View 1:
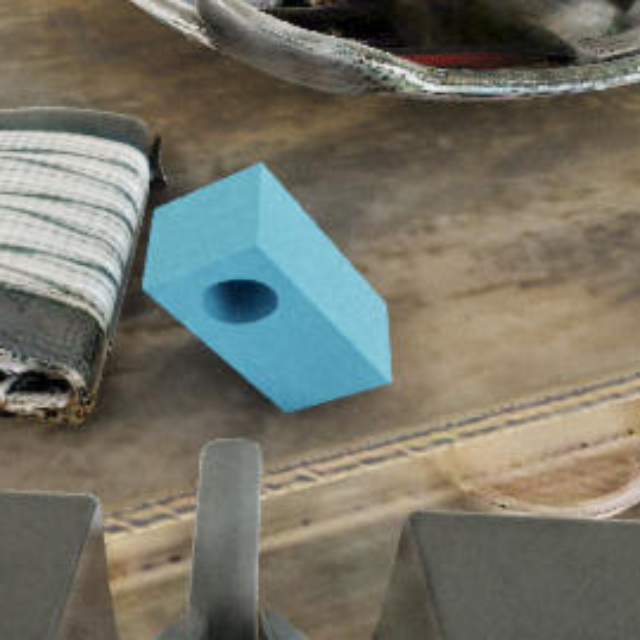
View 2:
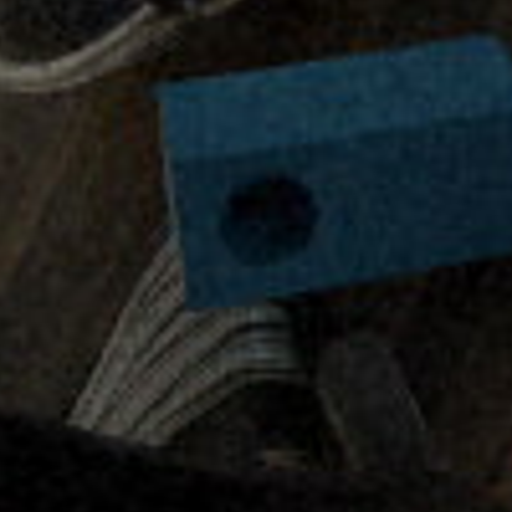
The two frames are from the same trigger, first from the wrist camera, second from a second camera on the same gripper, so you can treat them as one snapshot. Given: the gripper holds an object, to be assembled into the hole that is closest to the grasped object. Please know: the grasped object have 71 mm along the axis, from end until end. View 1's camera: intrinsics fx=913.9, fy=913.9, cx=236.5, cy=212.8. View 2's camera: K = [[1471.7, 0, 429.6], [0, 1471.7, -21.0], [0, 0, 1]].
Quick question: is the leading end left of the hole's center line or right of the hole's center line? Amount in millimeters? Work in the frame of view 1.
Right, 0.4 mm
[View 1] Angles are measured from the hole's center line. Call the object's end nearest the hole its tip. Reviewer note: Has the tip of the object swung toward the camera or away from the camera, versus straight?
The tip has swung 9.0° toward the camera.
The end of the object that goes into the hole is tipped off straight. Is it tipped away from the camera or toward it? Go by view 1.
toward
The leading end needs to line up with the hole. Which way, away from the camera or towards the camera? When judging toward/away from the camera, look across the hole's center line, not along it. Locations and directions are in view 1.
Towards
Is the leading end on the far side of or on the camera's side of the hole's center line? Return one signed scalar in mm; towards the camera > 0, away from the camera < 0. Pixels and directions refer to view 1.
-6.7
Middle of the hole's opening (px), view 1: (239, 301)
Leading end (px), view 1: (231, 444)
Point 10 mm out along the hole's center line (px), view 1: (236, 343)
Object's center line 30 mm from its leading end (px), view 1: (221, 617)
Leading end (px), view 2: (347, 358)
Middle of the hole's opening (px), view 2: (268, 220)
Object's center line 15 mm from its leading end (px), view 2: (388, 441)
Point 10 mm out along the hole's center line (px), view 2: (280, 261)
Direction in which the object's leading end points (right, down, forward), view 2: [-0.39, -0.50, 0.78]
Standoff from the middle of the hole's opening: 28.2 mm
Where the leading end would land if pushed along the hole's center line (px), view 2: (306, 233)
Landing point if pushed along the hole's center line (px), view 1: (239, 321)
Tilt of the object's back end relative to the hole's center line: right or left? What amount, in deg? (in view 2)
Right, 6.4°
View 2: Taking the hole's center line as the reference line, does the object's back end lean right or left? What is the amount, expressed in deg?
Right, 6.4°
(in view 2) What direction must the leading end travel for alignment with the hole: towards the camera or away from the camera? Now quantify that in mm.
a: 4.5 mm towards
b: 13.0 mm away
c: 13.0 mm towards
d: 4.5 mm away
a
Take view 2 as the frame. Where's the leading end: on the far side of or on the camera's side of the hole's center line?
Far side
